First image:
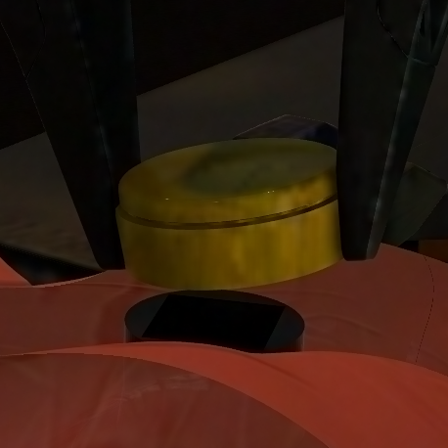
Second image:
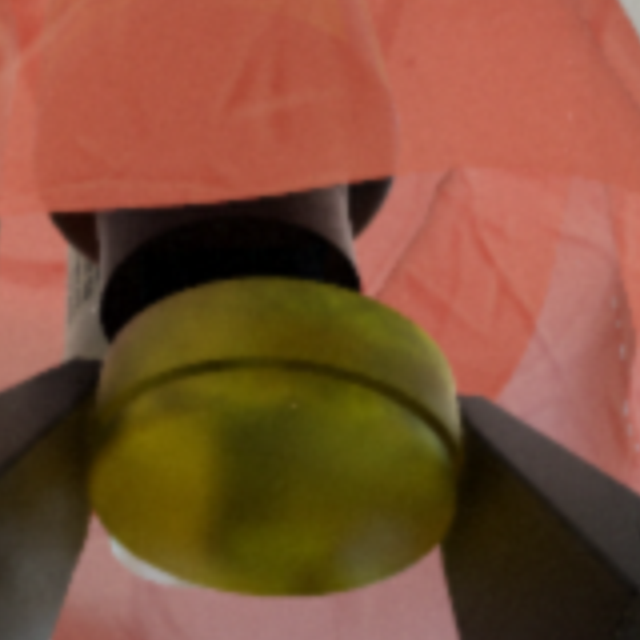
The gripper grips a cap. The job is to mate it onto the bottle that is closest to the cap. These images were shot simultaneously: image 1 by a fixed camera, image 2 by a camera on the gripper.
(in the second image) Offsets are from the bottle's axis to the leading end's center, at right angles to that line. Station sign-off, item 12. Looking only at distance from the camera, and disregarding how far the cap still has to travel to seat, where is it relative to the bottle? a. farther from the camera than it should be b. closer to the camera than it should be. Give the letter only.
a

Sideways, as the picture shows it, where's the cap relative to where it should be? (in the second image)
Too far right

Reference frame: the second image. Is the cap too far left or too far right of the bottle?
right

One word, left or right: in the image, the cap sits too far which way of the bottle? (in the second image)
right

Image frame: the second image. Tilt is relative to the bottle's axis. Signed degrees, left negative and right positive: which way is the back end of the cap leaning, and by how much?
-9.2°

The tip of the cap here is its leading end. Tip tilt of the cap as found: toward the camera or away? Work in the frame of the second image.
As found, the tip is tilted 1.9° away from the camera.

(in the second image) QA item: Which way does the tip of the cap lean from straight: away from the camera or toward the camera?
The tip leans 1.9° away from the camera.
